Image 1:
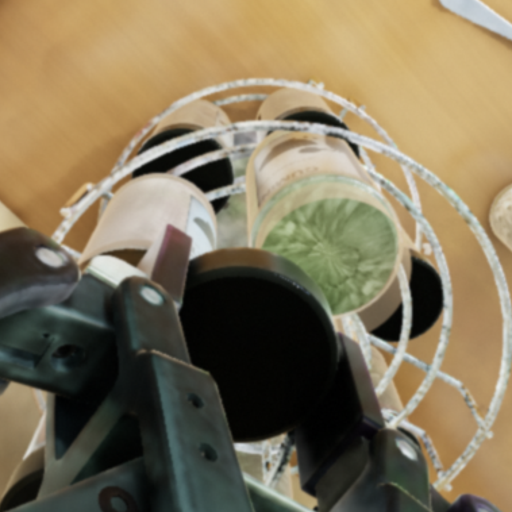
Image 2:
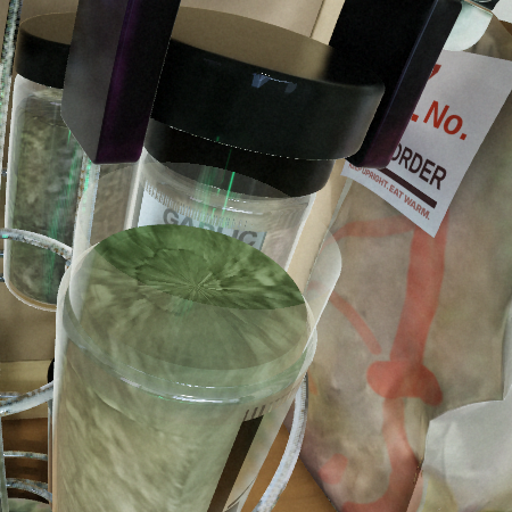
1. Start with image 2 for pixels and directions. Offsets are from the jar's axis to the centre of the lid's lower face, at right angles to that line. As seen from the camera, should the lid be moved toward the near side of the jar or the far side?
near
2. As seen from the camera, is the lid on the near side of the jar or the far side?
far
